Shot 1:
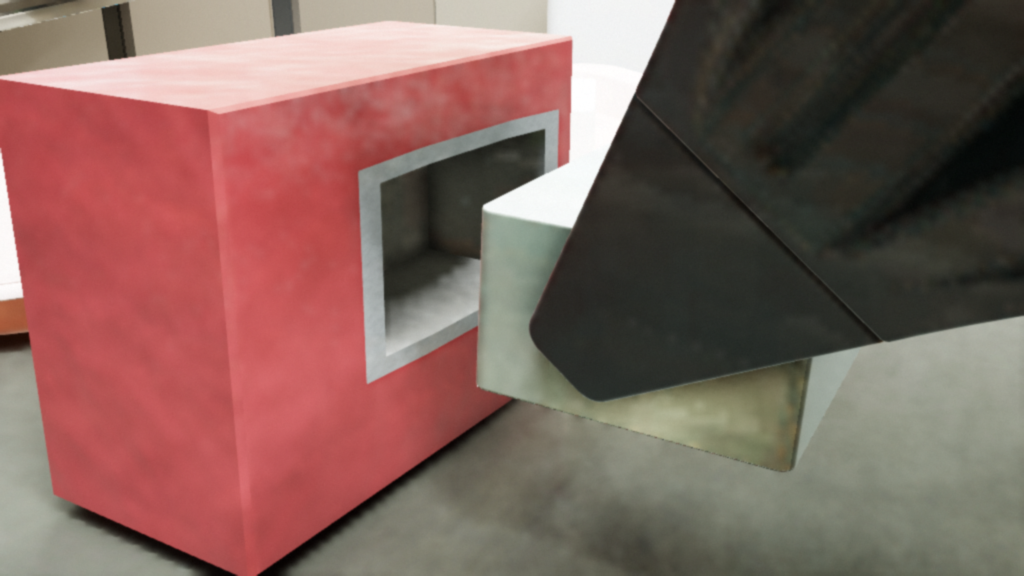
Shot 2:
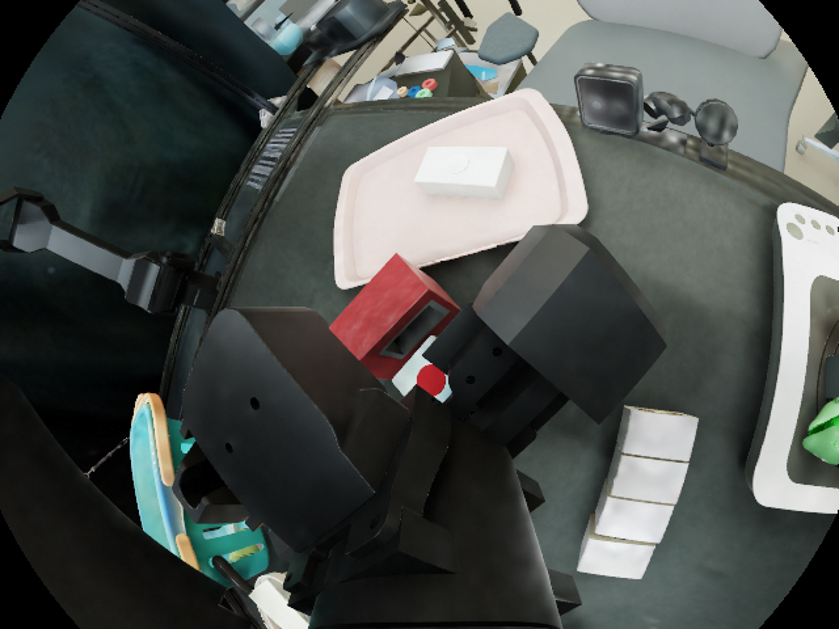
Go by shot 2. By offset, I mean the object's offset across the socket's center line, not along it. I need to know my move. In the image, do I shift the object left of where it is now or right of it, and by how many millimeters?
Right of it, 8.5 mm
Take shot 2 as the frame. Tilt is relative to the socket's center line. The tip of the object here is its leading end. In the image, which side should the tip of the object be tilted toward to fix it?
Right
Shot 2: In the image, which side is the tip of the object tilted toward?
Left
